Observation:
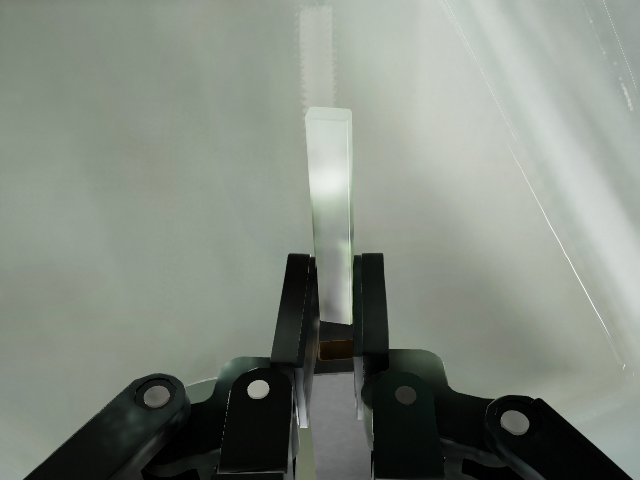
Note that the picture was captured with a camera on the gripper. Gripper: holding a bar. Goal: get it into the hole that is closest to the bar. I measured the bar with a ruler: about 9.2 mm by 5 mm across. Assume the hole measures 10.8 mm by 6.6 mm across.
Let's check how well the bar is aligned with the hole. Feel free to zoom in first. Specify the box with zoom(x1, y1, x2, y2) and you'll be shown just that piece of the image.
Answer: zoom(210, 220, 420, 430)
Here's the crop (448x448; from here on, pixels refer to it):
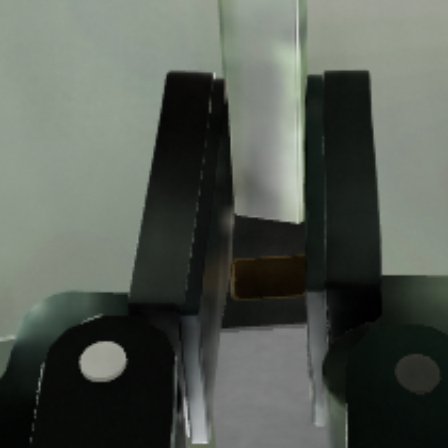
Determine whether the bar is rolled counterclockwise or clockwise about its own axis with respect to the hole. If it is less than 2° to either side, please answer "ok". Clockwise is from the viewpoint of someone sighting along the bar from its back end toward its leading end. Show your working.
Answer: Across its leading end, its midline runs from [235, 201] to [308, 211]
Matched to the hole, that would run from [234, 208] to [308, 204]
So it's rolled about 15° clockwise
So: clockwise
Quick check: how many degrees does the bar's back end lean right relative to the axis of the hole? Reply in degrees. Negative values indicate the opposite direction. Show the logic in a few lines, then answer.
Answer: Leading end at [271, 206]
30 mm back along its center line: [263, 17]
If it were straight, that would be at [261, 12]
The difference has a component of 1.2 px right
At about 9.05 px/mm, that's 1.2 / 9.05 = 0.1 mm
Its back end leans asin(0.1 / 30) = 0° that way
So: 0
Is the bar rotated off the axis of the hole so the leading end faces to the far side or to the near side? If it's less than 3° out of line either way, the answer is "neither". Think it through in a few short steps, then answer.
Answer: If it were straight, the bar would be seen about 46° from end-on
It's seen about 44° from end-on
Its back end leans 46 - 44 = 2° to the near side, so its leading end points to the far side
So: neither
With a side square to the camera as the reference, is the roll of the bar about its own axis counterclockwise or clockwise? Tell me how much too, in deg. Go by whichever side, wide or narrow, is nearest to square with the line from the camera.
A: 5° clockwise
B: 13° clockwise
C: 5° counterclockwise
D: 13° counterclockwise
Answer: B
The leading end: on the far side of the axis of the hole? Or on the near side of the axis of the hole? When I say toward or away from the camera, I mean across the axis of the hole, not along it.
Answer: far side
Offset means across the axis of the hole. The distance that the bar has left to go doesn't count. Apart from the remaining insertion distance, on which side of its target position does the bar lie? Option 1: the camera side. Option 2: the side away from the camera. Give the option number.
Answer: 2
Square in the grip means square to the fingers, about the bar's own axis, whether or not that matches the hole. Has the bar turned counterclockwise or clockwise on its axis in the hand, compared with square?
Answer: clockwise
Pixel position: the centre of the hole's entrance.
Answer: [276, 277]
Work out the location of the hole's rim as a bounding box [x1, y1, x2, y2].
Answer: [232, 255, 320, 299]
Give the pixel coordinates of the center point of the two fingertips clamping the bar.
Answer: [267, 125]
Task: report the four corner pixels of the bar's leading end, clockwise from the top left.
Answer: [239, 187], [311, 197], [304, 226], [230, 216]
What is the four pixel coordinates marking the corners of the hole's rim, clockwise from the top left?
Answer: [232, 260], [316, 255], [320, 293], [234, 299]
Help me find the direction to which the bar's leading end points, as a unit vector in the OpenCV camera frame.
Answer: [0.05, 0.77, 0.63]
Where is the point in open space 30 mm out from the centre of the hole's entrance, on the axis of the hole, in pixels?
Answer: [267, 96]
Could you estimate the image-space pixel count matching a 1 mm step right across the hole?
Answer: 7.9
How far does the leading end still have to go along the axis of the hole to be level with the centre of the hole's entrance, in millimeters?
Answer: 10.3 mm
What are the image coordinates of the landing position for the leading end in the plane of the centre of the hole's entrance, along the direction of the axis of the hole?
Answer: [274, 264]
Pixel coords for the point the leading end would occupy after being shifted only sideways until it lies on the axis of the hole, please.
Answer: [273, 219]
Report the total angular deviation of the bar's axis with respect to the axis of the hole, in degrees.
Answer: 2°
